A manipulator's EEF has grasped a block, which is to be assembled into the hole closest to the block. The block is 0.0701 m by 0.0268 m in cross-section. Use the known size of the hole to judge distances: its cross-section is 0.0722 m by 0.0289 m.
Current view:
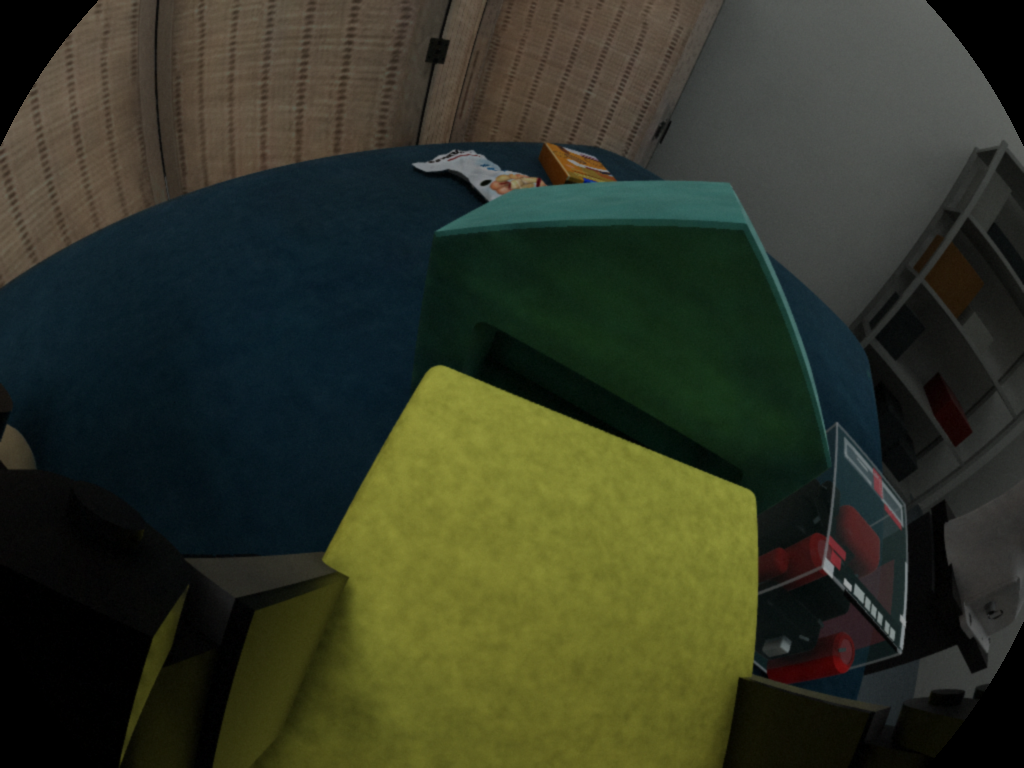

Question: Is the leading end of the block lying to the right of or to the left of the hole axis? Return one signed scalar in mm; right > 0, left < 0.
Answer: 1.1
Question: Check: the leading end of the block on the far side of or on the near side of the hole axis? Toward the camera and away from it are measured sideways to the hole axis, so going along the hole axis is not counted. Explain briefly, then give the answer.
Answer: Leading end at x=588, y=463, hole at x=594, y=434
Gap along the axis ≈ 13.9 mm
Pushed straight in, it lands at x=606, y=417
Its miss has a component of 20.1 px to the near side
Scale that way ≈ 2.92 px/mm
Offset = 20.1 / 2.92 = 6.9 mm
Answer: Near side
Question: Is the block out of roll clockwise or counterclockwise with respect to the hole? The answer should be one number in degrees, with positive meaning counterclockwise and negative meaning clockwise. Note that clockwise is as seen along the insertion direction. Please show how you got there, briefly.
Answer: Across its leading end, its midline runs from x=428, y=398 to x=719, y=512
Matched to the hole, that would run from x=428, y=398 to x=718, y=512
So it's rolled about 0°
Answer: 0
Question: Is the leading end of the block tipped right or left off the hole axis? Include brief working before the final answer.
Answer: Leading end at x=588, y=463
50 mm back along its center line: x=521, y=719
If it were straight, that would be at x=473, y=704
The difference has a component of 51.1 px right
At about 6.58 px/mm, that's 51.1 / 6.58 = 7.8 mm
Its back end leans asin(7.8 / 50) = 9° that way, so its leading end points left
Answer: Left
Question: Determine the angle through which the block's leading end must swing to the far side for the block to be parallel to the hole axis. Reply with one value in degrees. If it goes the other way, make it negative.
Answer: 4
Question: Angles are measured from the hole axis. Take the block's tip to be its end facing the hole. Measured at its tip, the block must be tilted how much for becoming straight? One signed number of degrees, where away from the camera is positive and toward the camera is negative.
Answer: +4°
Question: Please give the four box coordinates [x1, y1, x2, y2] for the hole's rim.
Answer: [454, 317, 748, 521]
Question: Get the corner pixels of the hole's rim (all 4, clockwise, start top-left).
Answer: x=476, y=317, x=748, y=474, x=678, y=521, x=454, y=396
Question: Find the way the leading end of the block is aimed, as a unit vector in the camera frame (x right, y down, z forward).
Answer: [0.28, -0.70, 0.66]
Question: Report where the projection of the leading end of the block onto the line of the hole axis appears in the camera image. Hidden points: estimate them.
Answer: x=575, y=479
